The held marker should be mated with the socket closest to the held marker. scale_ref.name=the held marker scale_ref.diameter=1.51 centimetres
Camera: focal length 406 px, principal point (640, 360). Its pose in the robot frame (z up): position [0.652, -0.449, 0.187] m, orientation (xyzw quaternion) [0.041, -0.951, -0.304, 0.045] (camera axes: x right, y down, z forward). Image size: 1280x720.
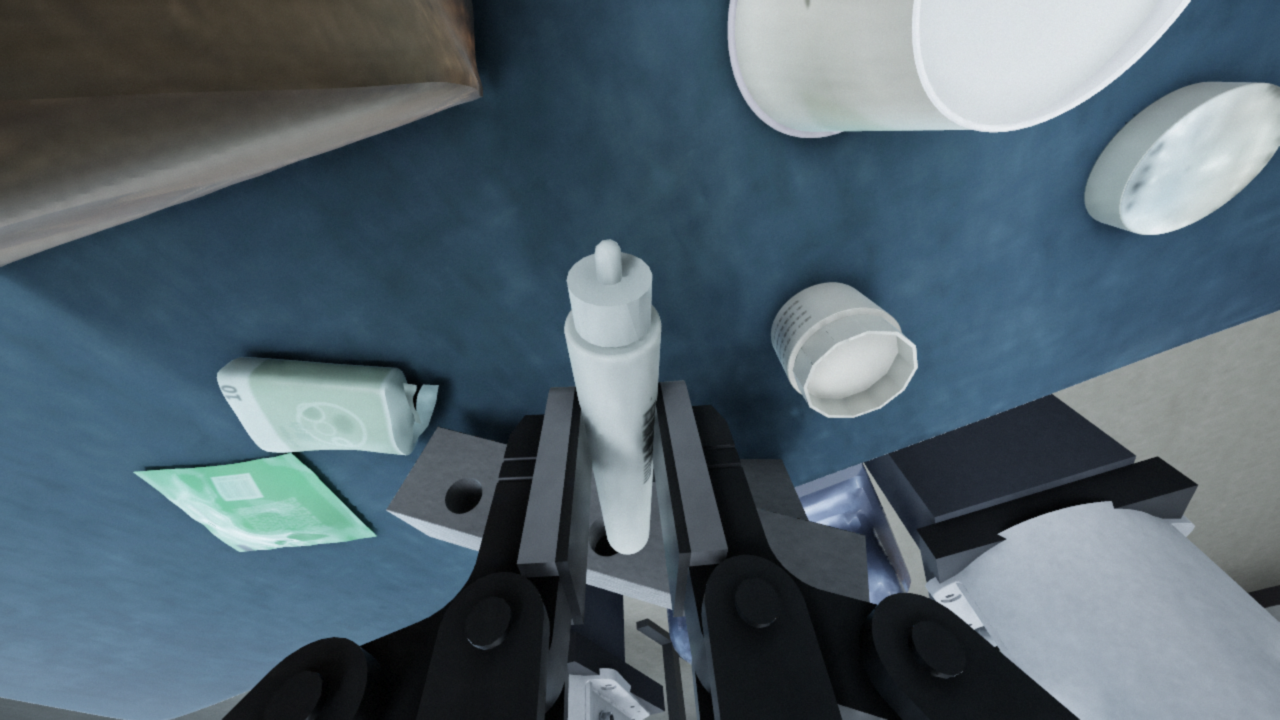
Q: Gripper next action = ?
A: Swing the held marker's back end 3° toward the bottom of the picture, pivoting on its leading end. Shift the held marker 0.0100 m left and 0.0072 m toward the top of the picture. Then slide it straight in.
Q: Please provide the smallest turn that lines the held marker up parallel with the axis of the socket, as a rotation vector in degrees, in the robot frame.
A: [-3, 0, 0]
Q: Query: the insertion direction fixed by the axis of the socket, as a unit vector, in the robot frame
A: [-0.12, 0.95, -0.30]
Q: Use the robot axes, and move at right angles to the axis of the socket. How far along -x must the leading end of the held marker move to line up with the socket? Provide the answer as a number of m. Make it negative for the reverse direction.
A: -0.0097
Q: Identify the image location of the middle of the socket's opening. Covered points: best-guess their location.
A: (607, 535)
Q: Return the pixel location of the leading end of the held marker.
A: (628, 532)
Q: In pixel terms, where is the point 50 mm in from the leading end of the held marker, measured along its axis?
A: (623, 473)
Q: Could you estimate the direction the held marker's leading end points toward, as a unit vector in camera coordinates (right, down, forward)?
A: [0.00, 0.64, 0.77]
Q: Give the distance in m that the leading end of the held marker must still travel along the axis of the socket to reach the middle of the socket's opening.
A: Hard to tell when looking along the axis: probably 0.0170 to 0.0380 m. A look from the side would settle it.
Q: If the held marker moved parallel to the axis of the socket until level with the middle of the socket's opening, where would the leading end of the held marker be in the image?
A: (630, 553)
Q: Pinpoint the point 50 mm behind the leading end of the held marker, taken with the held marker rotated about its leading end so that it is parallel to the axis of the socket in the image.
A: (623, 481)
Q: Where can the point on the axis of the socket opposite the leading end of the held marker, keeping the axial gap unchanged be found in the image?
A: (601, 511)
